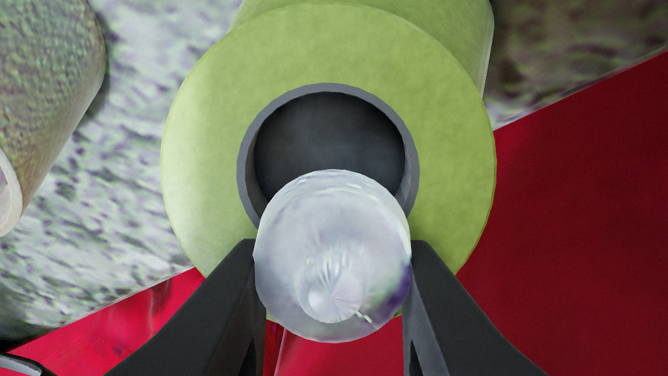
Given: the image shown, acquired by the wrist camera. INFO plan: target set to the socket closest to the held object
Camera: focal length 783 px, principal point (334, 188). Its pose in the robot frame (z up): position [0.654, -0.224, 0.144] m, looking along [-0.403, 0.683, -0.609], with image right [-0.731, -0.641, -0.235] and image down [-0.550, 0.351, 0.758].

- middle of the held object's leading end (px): (334, 239)
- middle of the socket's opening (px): (327, 174)
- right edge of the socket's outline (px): (411, 175)
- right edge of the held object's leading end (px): (409, 240)
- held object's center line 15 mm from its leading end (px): (331, 278)
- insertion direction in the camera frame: [0.01, -0.23, 0.97]
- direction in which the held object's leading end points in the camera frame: [0.02, -0.28, 0.96]
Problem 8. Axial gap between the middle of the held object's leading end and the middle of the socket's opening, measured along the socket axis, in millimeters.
Can't tell exactly when looking along the axis: about 8 to 22 mm. A side view would help.
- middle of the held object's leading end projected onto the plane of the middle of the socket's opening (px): (334, 218)
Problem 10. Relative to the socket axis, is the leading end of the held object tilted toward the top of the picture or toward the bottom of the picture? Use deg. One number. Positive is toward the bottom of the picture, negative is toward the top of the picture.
-3
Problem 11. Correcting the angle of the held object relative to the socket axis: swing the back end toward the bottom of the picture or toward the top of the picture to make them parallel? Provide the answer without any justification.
up
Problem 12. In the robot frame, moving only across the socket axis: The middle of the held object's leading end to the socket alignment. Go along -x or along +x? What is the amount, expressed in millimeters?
+x, 5.5 mm
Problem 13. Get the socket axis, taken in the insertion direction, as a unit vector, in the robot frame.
[-0.28, 0.58, -0.77]
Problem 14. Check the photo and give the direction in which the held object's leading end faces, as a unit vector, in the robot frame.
[-0.25, 0.54, -0.80]
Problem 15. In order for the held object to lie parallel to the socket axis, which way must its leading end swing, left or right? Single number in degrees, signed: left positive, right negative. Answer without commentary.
1
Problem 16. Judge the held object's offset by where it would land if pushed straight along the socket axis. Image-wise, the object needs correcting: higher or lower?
Higher
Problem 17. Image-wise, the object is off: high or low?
Low
